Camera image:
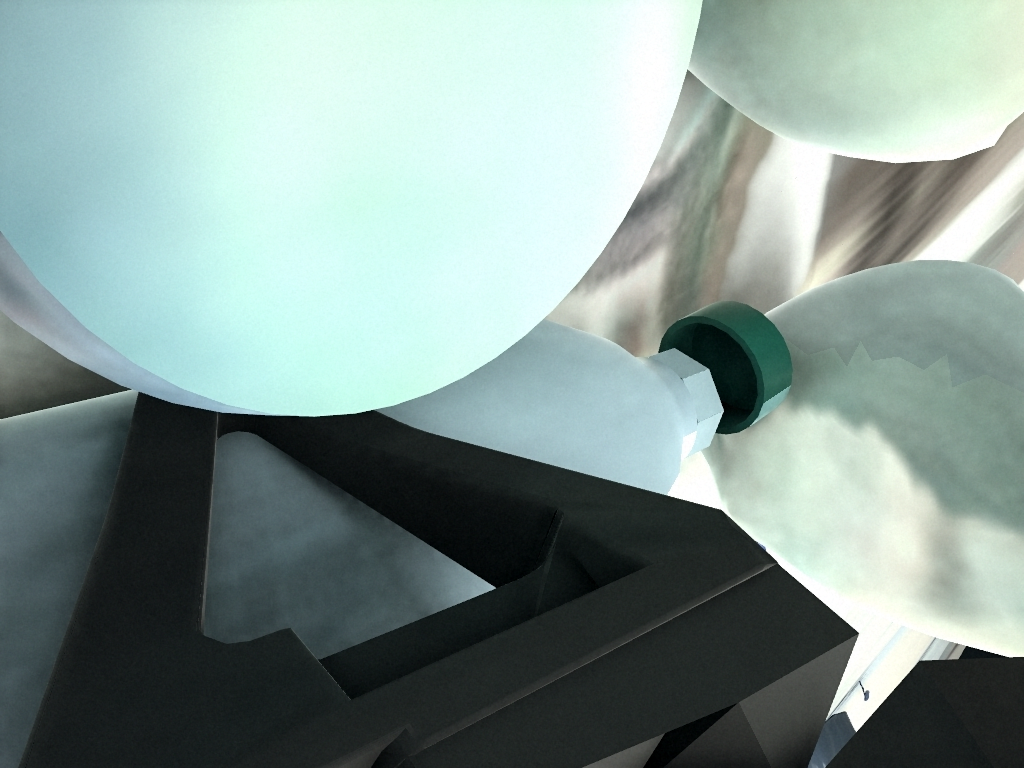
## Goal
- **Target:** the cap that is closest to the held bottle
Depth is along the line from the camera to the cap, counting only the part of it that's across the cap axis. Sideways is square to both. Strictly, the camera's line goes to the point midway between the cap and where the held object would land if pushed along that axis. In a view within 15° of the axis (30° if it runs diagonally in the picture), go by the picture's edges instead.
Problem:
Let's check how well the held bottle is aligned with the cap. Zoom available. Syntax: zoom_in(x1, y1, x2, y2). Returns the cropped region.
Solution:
zoom_in(460, 260, 790, 590)
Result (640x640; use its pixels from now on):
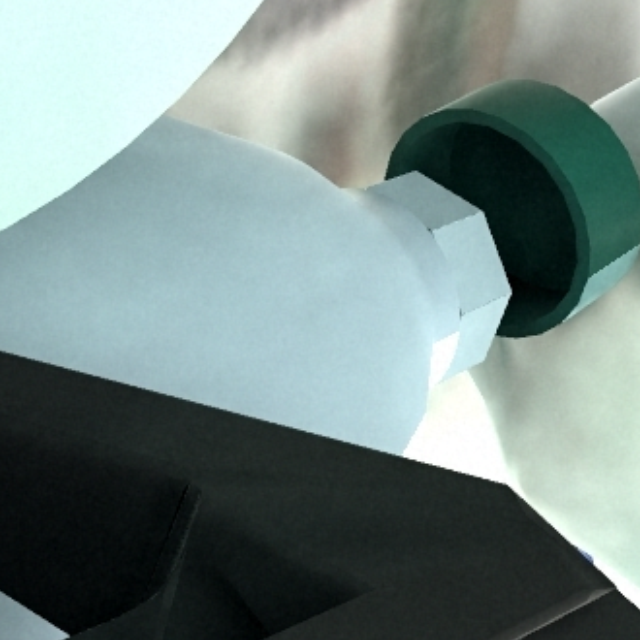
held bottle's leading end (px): (418, 274)
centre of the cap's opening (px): (481, 225)
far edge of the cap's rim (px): (415, 265)
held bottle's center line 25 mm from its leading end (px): (300, 323)
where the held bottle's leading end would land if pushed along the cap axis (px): (471, 242)
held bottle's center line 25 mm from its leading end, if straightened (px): (294, 349)
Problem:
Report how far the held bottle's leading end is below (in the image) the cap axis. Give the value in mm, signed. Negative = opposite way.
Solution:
+1.3
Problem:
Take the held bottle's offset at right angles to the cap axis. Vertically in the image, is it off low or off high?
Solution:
Low
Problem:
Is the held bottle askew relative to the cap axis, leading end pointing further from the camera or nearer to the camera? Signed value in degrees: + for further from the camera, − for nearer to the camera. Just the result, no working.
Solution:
+7.5
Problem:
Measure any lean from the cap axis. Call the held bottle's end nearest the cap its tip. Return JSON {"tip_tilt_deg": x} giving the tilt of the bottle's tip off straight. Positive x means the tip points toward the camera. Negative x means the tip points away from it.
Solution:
{"tip_tilt_deg": -7.5}
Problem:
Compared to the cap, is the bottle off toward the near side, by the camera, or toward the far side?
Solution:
Toward the far side, 3.2 mm.
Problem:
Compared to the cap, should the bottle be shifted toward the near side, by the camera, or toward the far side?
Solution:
Toward the near side, 3.2 mm.
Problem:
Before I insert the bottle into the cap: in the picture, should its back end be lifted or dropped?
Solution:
Dropped
